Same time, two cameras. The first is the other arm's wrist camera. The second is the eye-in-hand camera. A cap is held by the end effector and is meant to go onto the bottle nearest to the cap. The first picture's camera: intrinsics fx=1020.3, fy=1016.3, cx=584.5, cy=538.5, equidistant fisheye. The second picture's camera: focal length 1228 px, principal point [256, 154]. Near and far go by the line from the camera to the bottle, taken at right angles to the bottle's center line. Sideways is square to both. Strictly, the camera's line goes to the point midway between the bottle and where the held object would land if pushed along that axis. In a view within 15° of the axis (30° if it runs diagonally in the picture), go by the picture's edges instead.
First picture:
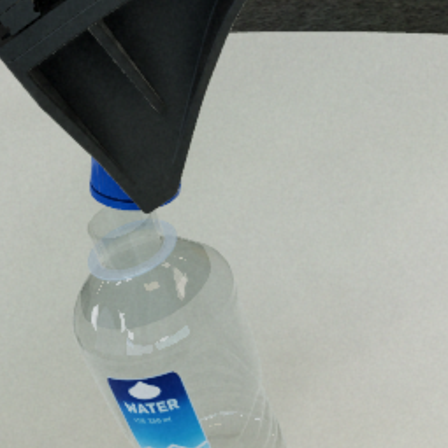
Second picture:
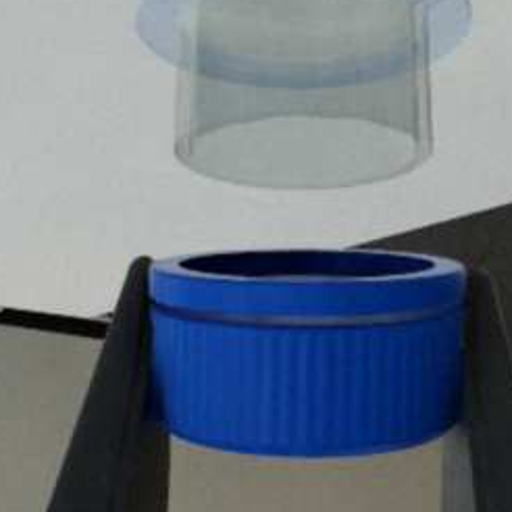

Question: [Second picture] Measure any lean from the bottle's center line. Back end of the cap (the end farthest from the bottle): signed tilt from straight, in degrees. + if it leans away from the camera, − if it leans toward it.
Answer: 19°

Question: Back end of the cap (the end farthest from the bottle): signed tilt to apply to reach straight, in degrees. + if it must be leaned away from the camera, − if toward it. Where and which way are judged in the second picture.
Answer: -19°

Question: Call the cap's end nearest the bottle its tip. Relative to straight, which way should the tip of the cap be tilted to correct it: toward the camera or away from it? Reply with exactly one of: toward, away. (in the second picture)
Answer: away

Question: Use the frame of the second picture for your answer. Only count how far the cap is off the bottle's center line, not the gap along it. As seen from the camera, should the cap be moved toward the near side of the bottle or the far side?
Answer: near
